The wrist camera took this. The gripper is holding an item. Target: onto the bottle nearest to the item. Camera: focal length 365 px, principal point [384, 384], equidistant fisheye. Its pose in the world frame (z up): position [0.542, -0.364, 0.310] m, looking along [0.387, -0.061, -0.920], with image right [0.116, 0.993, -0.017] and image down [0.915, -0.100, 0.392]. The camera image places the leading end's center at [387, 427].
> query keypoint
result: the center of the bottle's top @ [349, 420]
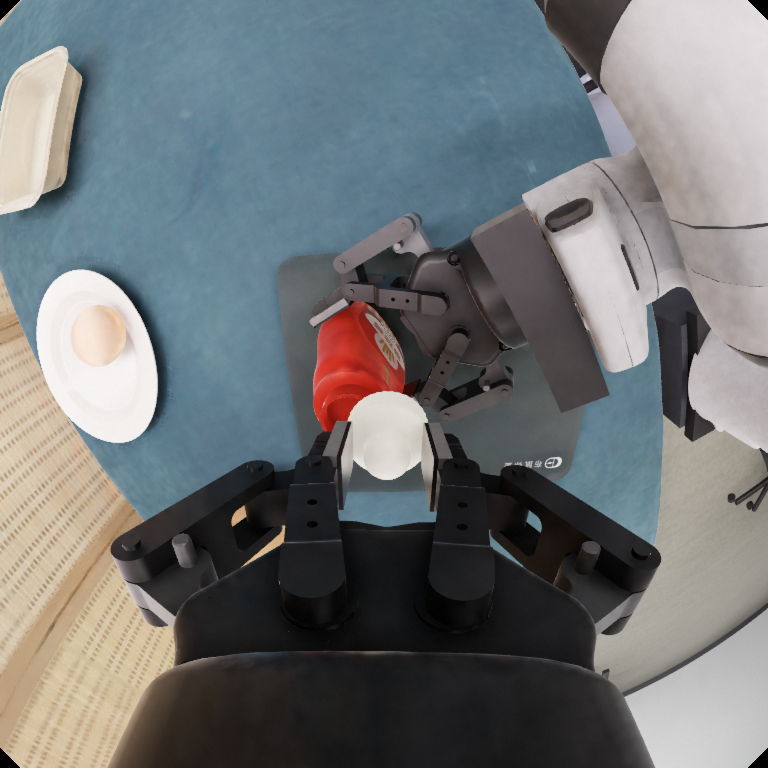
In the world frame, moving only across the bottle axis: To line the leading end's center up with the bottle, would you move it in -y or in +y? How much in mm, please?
-y, 19.5 mm
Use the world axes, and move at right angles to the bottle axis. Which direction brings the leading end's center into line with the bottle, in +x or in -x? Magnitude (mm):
-x, 0.9 mm
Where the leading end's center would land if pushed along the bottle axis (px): [387, 418]
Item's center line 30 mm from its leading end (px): [386, 464]
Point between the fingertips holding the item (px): [387, 448]
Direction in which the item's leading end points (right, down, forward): [0.02, -0.39, 0.92]
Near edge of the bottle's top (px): [351, 393]
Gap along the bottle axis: 9.2 mm
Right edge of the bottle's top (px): [379, 424]
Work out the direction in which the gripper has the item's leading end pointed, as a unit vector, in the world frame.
[0.00, 0.00, -1.00]
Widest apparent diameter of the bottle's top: 59 px
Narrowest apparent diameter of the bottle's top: 51 px
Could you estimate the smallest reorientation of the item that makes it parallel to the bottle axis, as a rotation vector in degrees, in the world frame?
[0, 0, 0]
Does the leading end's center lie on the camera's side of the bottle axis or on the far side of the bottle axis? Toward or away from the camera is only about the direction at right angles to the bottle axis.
Camera's side
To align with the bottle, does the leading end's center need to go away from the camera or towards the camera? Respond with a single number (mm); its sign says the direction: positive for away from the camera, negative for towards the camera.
3.7
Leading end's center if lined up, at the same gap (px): [347, 429]
